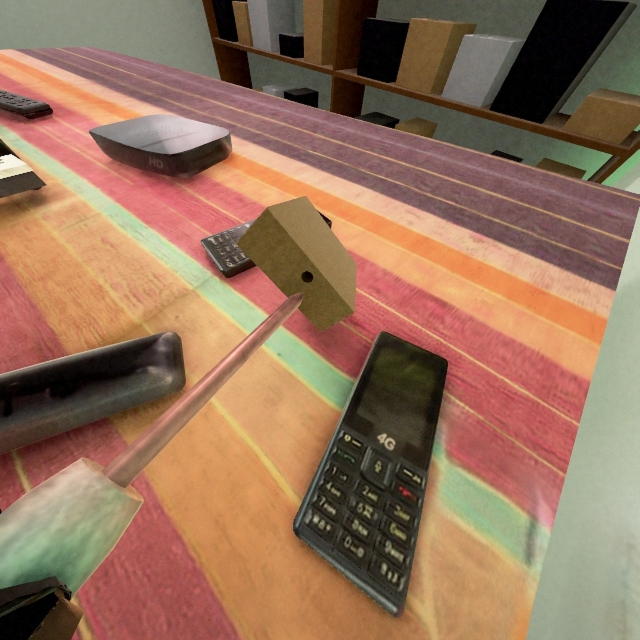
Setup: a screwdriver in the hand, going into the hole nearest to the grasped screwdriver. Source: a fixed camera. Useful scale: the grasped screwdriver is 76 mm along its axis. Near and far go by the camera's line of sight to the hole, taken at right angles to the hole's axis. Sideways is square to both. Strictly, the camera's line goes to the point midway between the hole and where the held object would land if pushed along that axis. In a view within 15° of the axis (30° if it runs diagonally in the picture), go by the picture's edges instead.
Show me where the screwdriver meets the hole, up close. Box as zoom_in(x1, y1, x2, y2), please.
zoom_in(200, 230, 320, 350)
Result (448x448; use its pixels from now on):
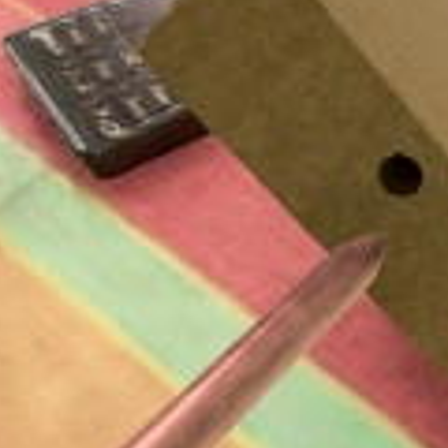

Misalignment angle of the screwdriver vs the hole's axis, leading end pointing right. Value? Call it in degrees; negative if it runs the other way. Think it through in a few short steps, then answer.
Leading end at (376, 243)
20 mm back along its center line: (226, 391)
If it were straight, that would be at (301, 390)
The difference has a component of 67.4 px left
At about 15.9 px/mm, that's 67.4 / 15.9 = 4.2 mm
Its rear end leans asin(4.2 / 20) = 12° that way, so its leading end points right
Answer: 12

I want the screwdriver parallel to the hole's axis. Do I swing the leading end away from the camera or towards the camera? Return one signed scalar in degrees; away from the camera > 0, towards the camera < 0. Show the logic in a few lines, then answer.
Leading end at (376, 243)
20 mm back along its center line: (226, 391)
If it were straight, that would be at (301, 390)
The difference has a component of 43.6 px away from the camera
At about 11.35 px/mm, that's 43.6 / 11.35 = 3.8 mm
Its rear end leans asin(3.8 / 20) = 11° that way, so its leading end points towards the camera
Answer: 11

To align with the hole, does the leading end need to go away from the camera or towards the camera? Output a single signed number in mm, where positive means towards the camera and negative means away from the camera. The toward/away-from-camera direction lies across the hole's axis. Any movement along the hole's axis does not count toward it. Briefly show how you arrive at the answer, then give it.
Leading end at (376, 243), hole at (400, 176)
Gap along the axis ≈ 20.5 mm
Pushed straight in, it lands at (422, 154)
Its miss has a component of 29.3 px towards the camera
Scale that way ≈ 8.64 px/mm
Offset = 29.3 / 8.64 = 3.4 mm
Answer: -3.4

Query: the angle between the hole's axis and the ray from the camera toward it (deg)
26

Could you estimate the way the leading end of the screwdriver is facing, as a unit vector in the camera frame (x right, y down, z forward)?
[0.43, -0.57, 0.70]

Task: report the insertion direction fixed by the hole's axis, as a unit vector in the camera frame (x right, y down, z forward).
[0.16, -0.56, 0.81]
